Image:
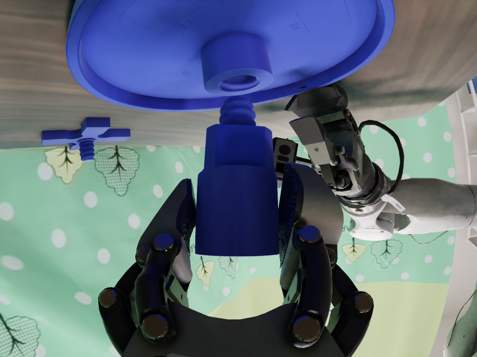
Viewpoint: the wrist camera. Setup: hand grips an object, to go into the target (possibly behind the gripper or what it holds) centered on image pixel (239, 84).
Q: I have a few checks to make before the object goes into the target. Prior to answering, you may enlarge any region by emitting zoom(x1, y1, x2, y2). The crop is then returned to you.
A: zoom(120, 30, 350, 260)
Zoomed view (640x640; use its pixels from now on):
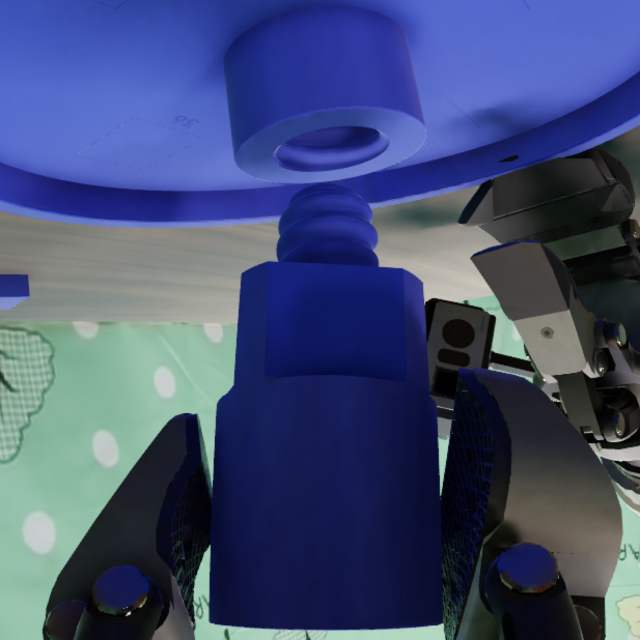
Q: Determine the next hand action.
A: Tilt the object's back end 7.1° right and 18.5° away from the camera, pivoting on its leading end. Shift the object 2.9 mm right and 3.5 mm toward the camera. Then guide it straight in.
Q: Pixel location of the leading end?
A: [327, 203]
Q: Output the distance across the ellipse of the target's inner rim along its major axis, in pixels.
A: 115 px
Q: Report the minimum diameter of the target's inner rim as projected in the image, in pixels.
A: 41 px
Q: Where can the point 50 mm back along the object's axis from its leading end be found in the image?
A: [326, 416]
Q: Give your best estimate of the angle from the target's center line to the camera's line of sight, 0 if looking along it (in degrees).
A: 68.4°
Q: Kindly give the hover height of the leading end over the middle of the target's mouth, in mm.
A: 11.4 mm
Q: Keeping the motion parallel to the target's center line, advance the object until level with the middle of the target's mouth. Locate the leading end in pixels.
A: [320, 158]
